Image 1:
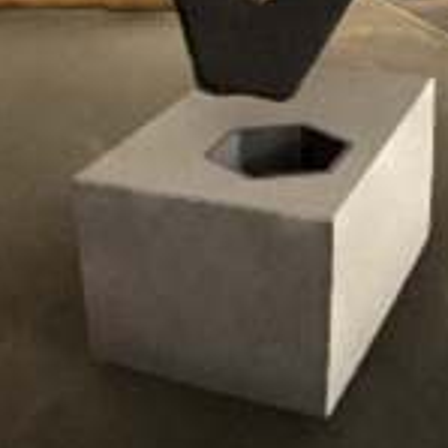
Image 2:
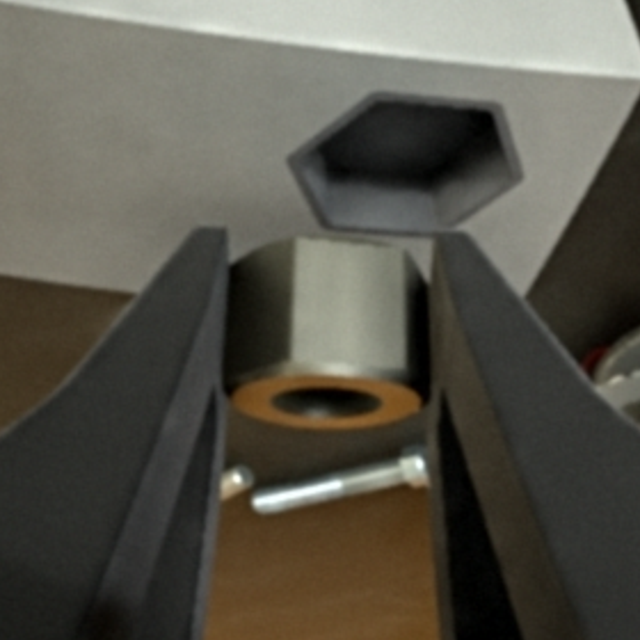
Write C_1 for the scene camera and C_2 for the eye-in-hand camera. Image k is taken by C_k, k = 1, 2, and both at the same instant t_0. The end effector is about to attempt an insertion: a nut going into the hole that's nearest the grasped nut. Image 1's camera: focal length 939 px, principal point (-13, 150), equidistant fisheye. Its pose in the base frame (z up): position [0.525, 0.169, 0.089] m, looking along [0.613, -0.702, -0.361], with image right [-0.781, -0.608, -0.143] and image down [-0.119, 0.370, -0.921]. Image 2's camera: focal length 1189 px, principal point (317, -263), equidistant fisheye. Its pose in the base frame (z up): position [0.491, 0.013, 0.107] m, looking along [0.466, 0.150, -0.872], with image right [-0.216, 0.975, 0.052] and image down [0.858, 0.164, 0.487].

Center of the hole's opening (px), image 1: (279, 149)
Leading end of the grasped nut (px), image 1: (257, 80)
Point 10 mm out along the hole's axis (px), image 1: (277, 87)
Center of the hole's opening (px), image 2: (408, 170)
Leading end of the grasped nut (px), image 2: (329, 271)
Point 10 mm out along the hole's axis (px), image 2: (419, 253)
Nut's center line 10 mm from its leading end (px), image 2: (326, 370)
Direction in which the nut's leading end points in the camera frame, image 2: [0.02, -0.65, 0.76]
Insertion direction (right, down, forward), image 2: [-0.05, -0.49, 0.87]
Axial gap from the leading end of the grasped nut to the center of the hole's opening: 8.3 mm
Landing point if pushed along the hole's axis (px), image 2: (324, 203)
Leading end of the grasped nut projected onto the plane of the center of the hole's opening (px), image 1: (259, 129)
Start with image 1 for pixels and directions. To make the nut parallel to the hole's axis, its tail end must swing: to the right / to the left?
Right
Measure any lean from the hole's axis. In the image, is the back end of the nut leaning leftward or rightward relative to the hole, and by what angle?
Leftward, 11°
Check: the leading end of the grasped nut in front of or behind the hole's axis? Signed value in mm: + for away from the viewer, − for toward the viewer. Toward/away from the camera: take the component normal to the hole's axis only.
8.7
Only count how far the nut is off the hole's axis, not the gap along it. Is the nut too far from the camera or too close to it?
Too far from the camera, by 8.7 mm.
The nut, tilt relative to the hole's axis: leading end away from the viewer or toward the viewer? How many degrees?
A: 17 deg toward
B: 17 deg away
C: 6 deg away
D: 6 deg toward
D
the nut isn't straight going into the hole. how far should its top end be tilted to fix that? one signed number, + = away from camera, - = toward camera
-6°
